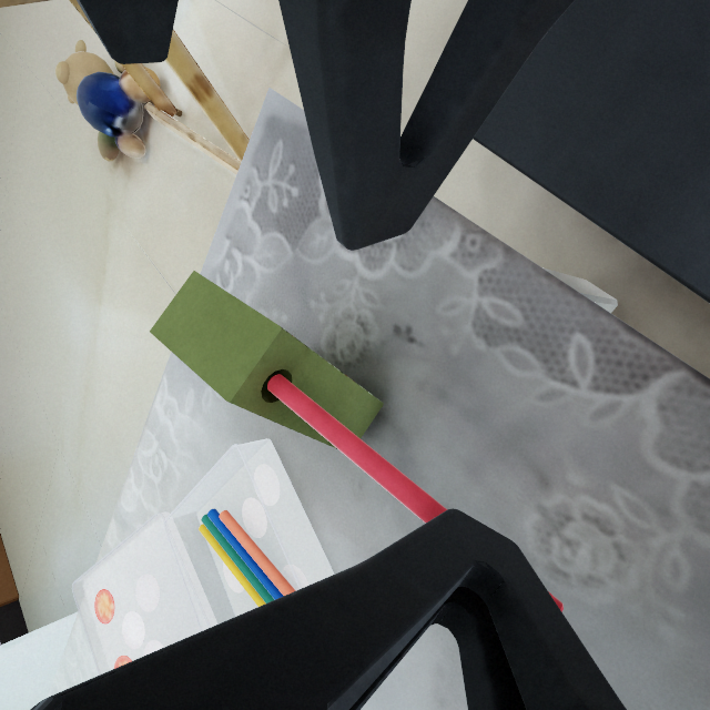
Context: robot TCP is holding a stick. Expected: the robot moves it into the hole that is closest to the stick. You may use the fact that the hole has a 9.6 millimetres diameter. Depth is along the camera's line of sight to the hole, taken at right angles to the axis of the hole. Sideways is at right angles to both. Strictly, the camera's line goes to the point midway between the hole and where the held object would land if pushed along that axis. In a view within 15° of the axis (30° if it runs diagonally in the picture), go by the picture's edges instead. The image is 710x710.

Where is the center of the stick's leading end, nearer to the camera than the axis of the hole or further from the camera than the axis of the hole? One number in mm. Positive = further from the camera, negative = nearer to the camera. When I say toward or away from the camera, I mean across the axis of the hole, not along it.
-3

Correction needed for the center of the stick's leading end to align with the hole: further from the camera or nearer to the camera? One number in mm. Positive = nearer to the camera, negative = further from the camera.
-3

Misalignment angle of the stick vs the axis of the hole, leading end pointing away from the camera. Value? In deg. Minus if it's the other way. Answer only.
-9.5

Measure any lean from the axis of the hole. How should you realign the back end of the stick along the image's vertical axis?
Tilt it up
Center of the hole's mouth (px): (277, 386)
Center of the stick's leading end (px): (273, 381)
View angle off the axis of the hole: 49.9°

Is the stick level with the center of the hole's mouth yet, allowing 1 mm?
Yes
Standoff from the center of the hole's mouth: 1 mm
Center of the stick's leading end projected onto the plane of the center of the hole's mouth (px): (272, 380)
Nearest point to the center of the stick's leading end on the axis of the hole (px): (278, 387)
